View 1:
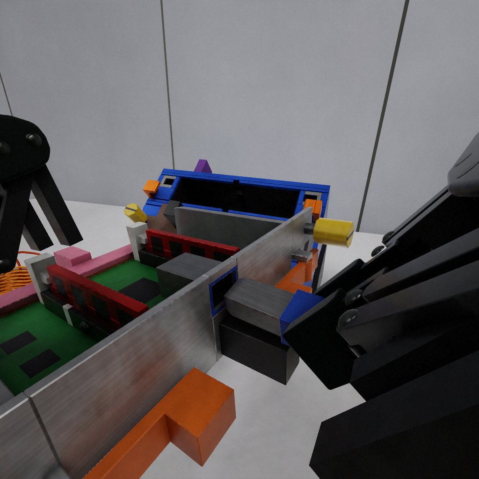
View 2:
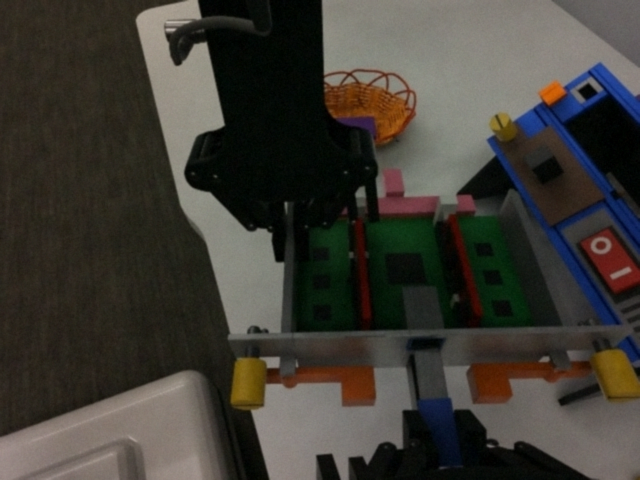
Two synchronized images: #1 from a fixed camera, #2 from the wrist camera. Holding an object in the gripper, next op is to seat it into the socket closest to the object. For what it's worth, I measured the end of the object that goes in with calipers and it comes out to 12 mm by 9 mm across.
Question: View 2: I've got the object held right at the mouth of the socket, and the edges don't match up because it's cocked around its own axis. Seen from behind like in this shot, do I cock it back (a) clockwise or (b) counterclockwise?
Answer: a
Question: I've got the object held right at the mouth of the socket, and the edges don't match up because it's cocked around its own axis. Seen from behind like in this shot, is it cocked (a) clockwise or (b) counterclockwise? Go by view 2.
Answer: b
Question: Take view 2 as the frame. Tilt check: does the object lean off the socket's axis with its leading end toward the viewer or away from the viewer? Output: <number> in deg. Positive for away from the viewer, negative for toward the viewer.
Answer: -2
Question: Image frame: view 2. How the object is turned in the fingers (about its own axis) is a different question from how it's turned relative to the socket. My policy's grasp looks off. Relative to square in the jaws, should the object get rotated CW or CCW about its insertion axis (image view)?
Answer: CW
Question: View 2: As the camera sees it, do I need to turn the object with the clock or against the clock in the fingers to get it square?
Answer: with
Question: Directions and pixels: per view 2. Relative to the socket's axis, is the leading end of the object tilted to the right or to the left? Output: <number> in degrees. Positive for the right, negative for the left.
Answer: 1
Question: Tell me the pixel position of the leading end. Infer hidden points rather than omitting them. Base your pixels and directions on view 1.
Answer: (232, 293)
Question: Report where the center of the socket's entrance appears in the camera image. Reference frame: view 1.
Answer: (225, 290)
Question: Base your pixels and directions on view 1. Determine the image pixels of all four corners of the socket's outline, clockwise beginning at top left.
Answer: (213, 286), (234, 271), (236, 293), (215, 310)
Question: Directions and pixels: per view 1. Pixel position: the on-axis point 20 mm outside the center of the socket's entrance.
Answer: (272, 306)
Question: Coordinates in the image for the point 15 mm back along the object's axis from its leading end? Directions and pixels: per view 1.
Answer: (268, 307)
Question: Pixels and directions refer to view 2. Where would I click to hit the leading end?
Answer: (426, 351)
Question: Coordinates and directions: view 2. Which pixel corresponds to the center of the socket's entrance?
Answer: (425, 344)
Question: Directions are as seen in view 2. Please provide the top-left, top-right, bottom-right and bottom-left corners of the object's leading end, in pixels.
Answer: (414, 349), (438, 347), (439, 353), (415, 355)
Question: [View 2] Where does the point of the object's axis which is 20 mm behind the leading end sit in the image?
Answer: (433, 395)
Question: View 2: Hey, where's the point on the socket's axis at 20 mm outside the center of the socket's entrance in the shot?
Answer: (432, 386)
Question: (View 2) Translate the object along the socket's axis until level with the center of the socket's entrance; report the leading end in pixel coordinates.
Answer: (425, 344)
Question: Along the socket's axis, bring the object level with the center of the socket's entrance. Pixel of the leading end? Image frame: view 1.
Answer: (225, 291)
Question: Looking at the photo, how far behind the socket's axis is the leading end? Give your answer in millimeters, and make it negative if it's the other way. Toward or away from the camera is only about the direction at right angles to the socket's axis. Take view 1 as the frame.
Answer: 0.4
